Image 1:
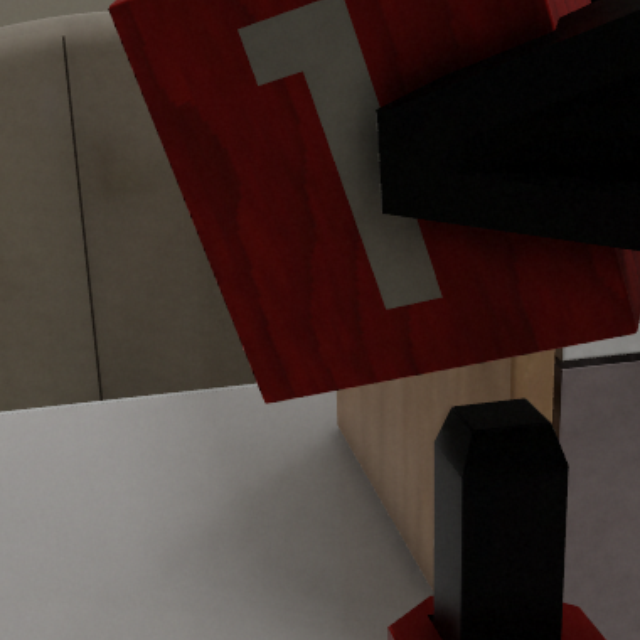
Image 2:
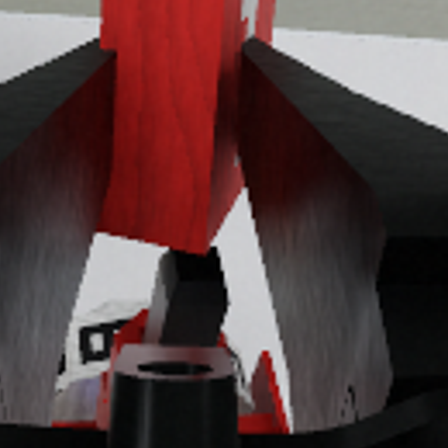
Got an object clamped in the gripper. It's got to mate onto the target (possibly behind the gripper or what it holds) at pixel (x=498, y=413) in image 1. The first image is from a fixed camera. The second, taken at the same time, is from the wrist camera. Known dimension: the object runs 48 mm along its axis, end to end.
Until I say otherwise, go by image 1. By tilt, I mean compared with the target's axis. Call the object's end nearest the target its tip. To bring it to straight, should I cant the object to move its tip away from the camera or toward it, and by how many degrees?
Tip toward the camera, 7.9°

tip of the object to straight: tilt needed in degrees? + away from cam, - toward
-7.9°

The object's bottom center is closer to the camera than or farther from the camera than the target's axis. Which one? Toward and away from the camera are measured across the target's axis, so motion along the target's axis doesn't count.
Closer

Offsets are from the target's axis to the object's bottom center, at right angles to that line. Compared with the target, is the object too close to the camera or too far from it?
Too close

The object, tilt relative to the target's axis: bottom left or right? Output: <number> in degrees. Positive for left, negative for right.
-15.9

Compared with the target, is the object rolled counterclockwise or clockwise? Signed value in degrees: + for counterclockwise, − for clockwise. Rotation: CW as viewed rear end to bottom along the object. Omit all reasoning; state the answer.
-22.6

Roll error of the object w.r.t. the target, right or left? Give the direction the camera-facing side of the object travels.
Left

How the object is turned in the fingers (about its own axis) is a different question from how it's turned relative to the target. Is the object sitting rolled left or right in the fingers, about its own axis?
Left
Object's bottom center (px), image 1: (454, 330)
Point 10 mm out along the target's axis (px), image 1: (500, 330)
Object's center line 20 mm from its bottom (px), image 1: (400, 167)
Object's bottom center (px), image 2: (185, 193)
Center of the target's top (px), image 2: (199, 262)
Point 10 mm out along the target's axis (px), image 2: (208, 225)
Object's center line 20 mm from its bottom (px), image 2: (192, 89)
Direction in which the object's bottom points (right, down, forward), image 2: [-0.07, 0.94, 0.33]
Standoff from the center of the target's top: 11.9 mm
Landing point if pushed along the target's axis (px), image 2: (175, 237)
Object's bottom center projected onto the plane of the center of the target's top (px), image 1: (453, 430)

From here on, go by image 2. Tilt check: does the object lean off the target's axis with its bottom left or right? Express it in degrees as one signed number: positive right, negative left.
8.0

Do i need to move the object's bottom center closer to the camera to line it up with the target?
Yes

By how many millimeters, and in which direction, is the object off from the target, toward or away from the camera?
4.8 mm away from the camera
